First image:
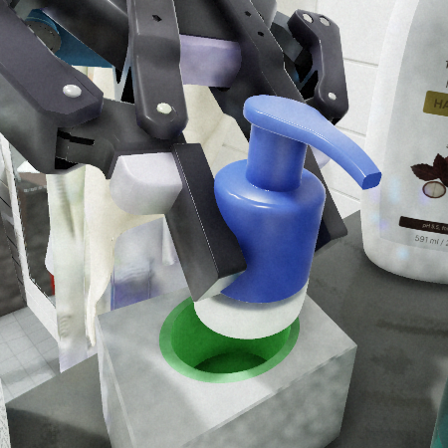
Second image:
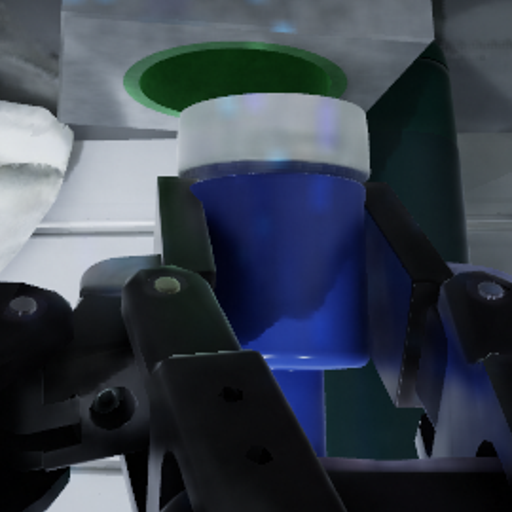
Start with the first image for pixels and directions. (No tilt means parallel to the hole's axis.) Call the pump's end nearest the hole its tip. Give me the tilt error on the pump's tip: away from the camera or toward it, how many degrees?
Away from the camera, 4°

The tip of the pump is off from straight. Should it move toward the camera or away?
toward

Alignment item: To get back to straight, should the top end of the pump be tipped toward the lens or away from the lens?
The top end should be tipped 4° away from the lens.

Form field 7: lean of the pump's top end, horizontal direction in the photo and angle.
Right, 4°

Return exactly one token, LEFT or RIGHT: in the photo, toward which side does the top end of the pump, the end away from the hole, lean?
RIGHT

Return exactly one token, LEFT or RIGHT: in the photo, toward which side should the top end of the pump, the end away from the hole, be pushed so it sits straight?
LEFT

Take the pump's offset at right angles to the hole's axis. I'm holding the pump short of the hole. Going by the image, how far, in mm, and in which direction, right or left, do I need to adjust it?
4.5 mm, left

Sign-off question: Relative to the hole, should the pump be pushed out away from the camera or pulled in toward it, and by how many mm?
In toward the camera, 4.8 mm
